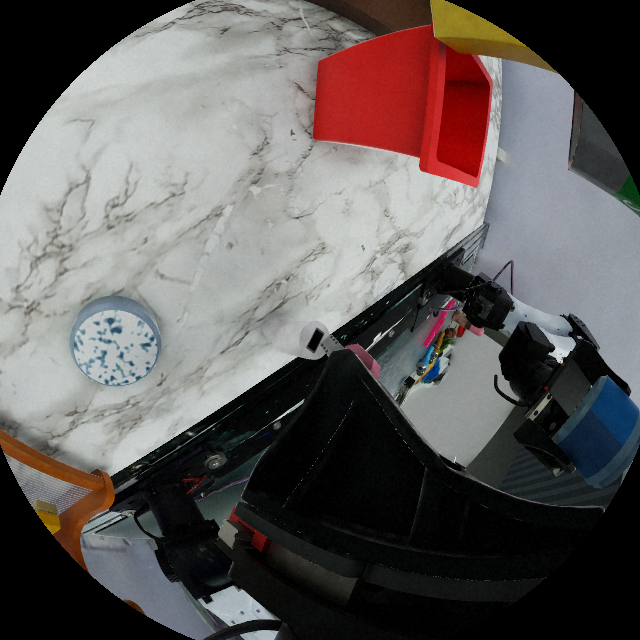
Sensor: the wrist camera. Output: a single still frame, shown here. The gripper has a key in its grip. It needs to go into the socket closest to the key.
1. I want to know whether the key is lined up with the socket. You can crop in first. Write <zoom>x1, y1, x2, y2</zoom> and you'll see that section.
<zoom>280, 280, 380, 380</zoom>
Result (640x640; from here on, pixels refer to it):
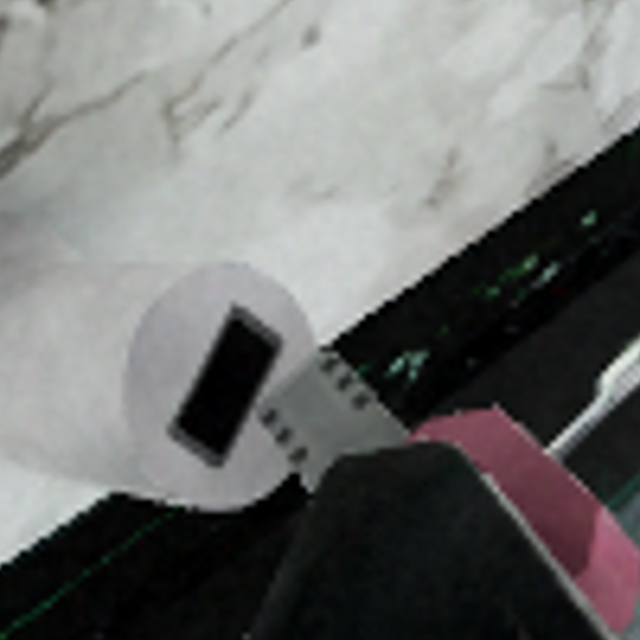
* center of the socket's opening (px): (227,386)
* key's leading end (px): (290,378)
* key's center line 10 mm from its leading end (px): (326,422)
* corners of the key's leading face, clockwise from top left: (250,402), (318,342), (329,355), (262,414)
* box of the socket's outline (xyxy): [175, 314, 276, 458]
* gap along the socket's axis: 14.2 mm
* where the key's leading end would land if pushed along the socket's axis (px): (208,371)
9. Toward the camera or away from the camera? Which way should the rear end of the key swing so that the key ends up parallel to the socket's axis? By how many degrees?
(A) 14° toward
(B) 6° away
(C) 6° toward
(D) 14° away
D
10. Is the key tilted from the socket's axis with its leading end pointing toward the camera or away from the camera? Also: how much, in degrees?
14° away
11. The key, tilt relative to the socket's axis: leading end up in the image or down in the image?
up
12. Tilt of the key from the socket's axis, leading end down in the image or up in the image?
up
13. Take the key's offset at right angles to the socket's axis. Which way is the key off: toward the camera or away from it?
Toward the camera, 2.7 mm.
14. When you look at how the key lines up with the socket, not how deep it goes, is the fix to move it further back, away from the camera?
Yes
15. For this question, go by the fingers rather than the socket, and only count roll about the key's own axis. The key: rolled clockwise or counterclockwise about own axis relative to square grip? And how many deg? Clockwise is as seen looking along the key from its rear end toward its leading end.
1° clockwise
